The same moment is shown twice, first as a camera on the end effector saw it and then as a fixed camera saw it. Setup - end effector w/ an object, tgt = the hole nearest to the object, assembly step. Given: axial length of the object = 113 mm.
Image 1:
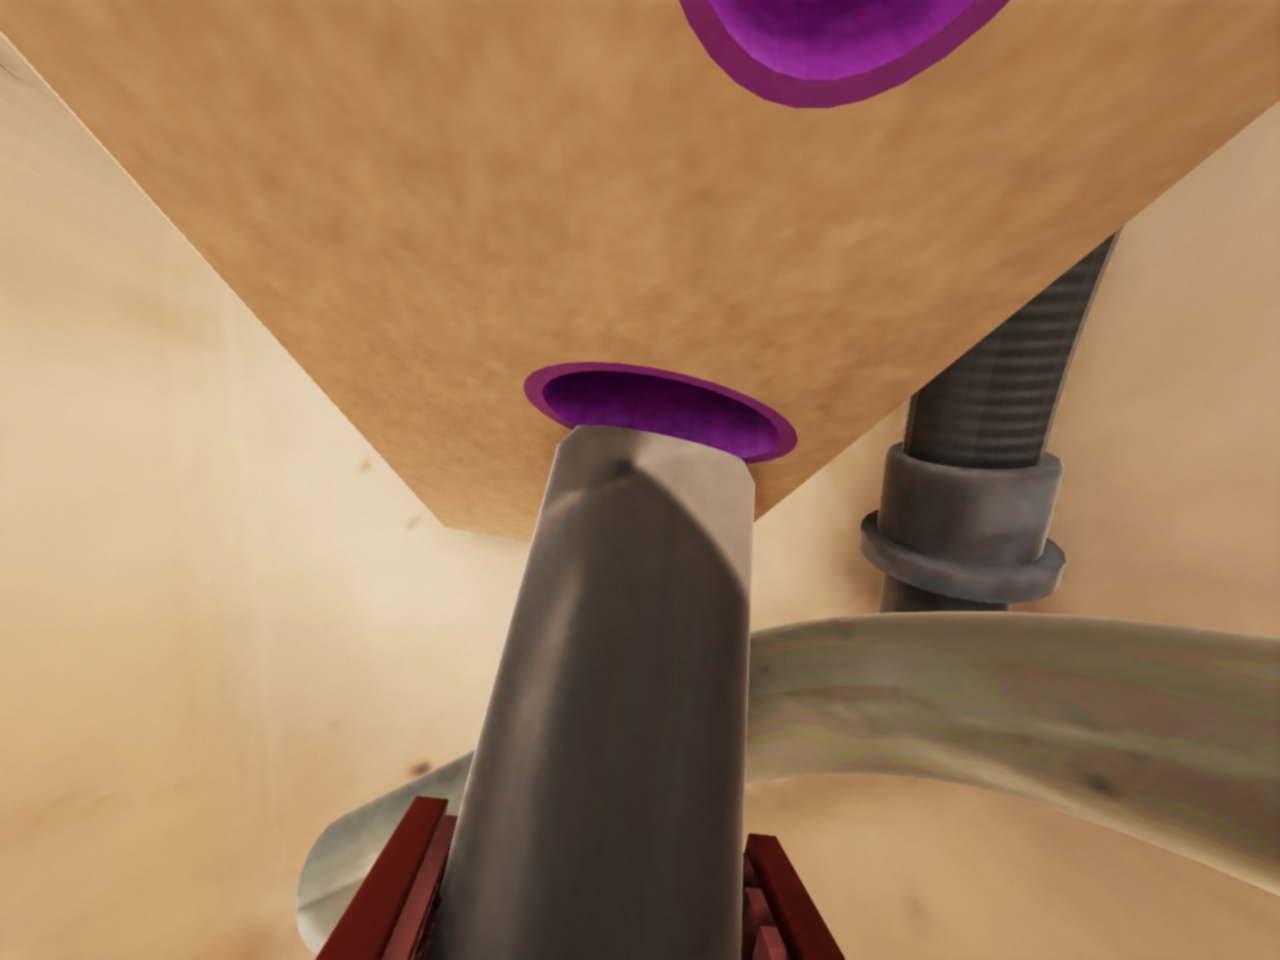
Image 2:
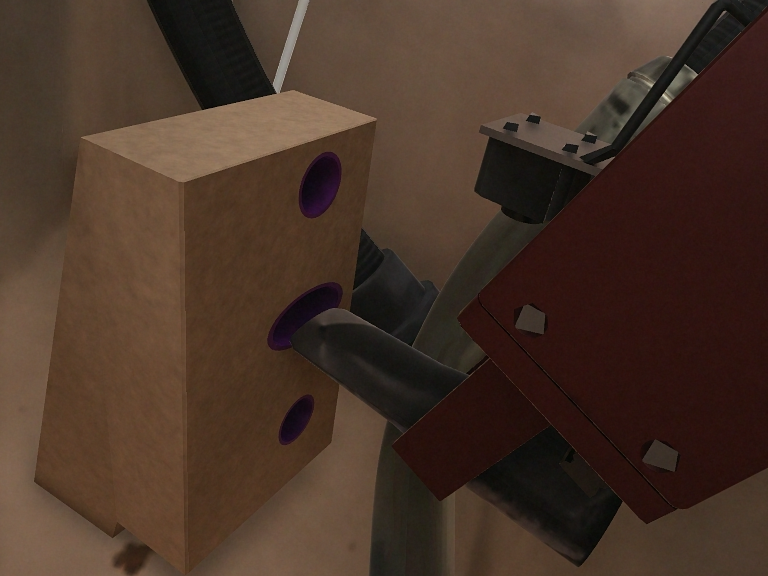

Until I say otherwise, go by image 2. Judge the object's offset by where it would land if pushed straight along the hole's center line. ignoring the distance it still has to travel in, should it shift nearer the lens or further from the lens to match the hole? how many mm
nearer the lens, 2 mm
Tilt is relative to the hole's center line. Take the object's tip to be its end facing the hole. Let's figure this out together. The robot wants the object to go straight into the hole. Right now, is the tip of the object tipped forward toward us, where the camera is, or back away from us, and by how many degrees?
Forward toward us, 5 degrees.
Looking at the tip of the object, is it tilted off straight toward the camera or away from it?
Toward
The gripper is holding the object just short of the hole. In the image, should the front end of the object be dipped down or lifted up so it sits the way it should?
down
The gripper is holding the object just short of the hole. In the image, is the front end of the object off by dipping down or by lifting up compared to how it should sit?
up
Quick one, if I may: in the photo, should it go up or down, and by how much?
Up, 2 mm
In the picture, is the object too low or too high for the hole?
It's too low in the picture.
